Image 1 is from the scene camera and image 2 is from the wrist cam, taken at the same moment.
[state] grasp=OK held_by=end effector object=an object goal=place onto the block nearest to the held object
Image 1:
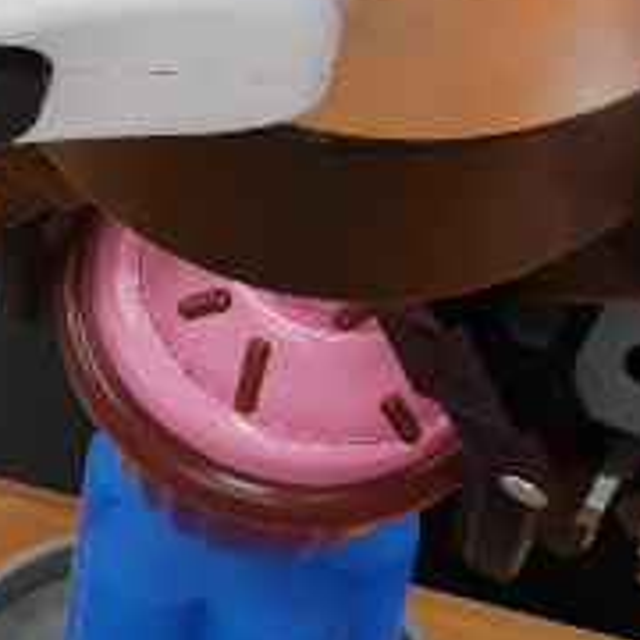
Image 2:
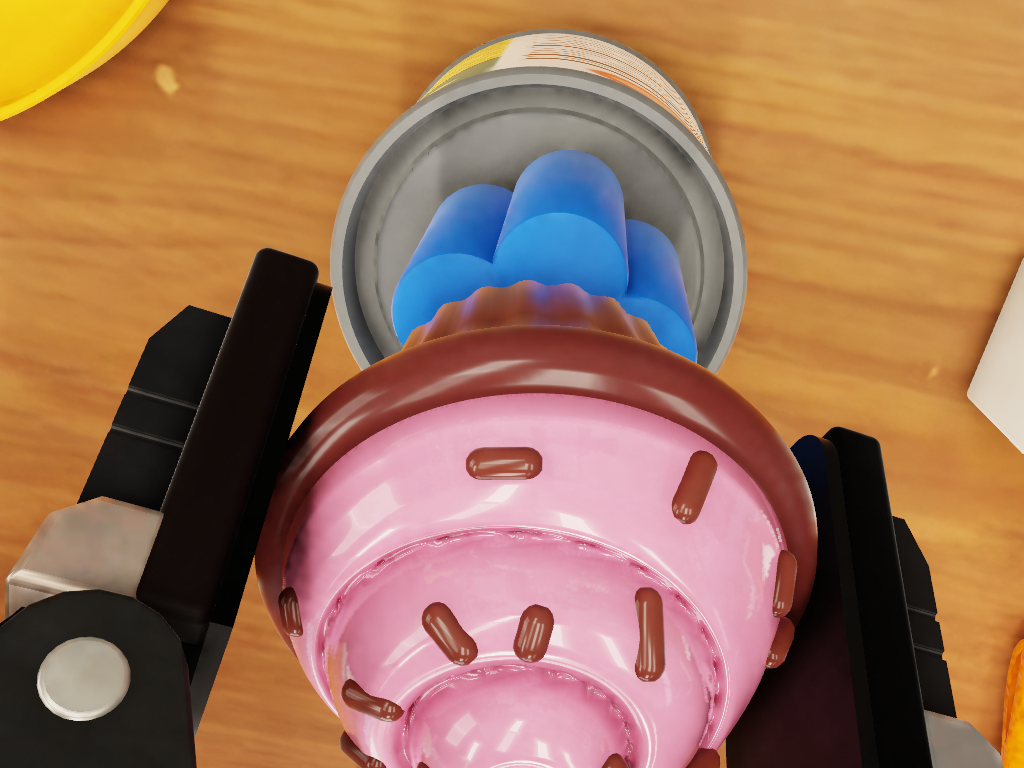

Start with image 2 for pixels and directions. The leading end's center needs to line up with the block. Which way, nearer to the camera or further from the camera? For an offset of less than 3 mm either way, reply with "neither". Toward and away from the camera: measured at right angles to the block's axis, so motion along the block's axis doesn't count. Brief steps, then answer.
Image 2: leading end at (533, 403), block at (536, 363)
Image 1: leading end at (259, 435), block at (244, 507)
Let g be the gap along the axis, d the offset away from image 2's camera, and s the offset to the right in image 2
s ≈ 0.3 mm
In image 2 it looks 4.5 mm out along the axis: 0.39 g + 0.92 d = 4.5
In image 1 it looks 8.0 mm out along the axis: 0.68 g - 0.73 d - 0.06 s = 8.0
Solving: g = 11.7 mm, d = -0.1 mm
So: neither
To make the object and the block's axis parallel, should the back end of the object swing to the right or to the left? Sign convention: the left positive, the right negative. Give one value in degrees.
5
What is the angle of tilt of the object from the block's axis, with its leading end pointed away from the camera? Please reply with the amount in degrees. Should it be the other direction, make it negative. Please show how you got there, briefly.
Leading end at (533, 403)
30 mm back along its center line: (534, 600)
If it were straight, that would be at (512, 546)
The difference has a component of 54.4 px further from the camera
At about 9.45 px/mm, that's 54.4 / 9.45 = 5.8 mm
Its back end leans asin(5.8 / 30) = 11° that way, so its leading end points nearer to the camera
So: -11
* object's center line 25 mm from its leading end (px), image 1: (295, 317)
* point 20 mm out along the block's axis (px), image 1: (264, 384)
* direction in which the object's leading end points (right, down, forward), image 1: [-0.18, 0.49, 0.85]
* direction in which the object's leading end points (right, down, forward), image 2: [0.01, -0.58, 0.82]
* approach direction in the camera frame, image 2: [0.08, -0.40, 0.91]
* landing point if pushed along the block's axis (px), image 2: (539, 363)
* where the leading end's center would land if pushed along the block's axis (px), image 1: (247, 507)
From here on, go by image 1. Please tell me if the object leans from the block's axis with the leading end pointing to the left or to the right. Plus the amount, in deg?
left, 4°
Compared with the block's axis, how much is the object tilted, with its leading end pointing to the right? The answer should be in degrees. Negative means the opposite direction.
-4
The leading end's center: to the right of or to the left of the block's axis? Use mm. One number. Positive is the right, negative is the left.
0.3
